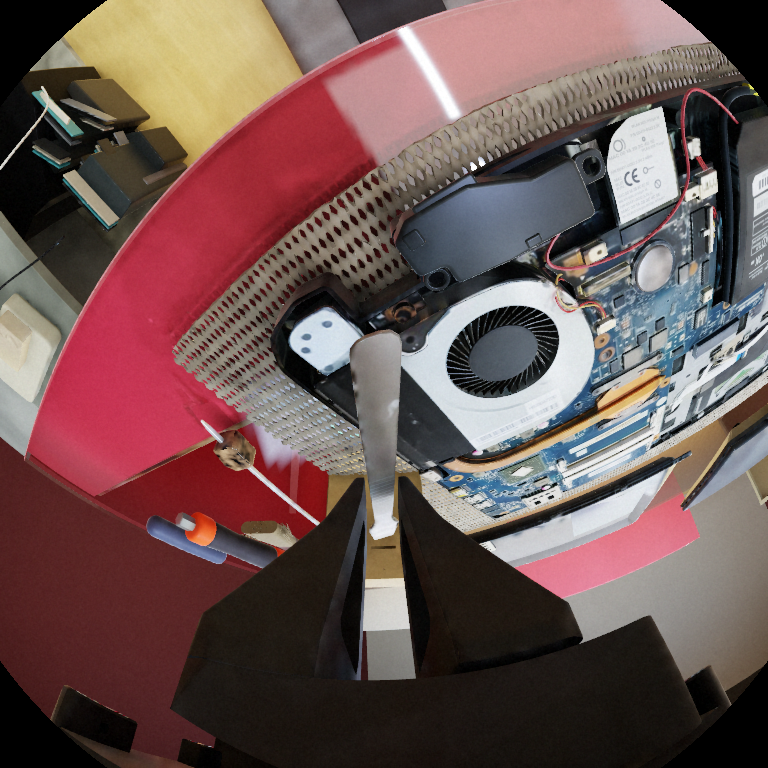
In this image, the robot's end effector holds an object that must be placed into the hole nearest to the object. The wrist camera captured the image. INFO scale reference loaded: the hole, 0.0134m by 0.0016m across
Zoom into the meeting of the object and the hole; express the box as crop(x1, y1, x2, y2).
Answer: crop(350, 480, 450, 580)
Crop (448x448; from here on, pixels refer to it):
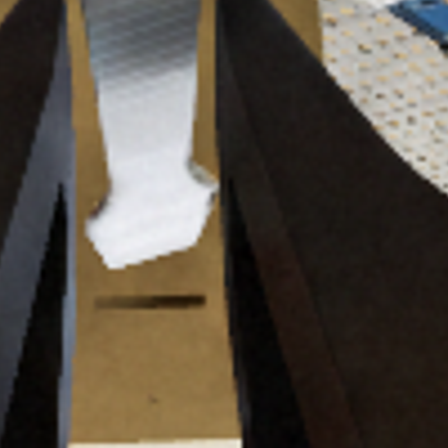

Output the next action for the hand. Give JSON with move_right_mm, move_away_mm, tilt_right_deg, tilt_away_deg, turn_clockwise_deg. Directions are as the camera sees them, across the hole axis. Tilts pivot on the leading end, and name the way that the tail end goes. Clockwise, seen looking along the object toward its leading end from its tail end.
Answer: {"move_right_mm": -0.6, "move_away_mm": -0.1, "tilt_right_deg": 0, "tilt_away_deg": 0, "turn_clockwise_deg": 18}

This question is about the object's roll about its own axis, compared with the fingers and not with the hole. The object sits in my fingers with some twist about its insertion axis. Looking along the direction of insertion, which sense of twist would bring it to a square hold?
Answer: Clockwise

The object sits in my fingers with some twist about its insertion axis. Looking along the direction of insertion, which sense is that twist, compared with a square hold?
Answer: Counterclockwise
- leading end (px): (152,255)
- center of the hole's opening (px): (149,302)
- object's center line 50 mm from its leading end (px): (142,75)
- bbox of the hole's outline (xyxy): [94, 294, 205, 310]
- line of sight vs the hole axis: 15°
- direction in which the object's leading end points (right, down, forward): [0.02, 0.69, 0.72]
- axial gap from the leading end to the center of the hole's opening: 20 mm
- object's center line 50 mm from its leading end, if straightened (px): (145,72)
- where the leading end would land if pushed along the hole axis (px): (154,301)
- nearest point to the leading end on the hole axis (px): (147,256)
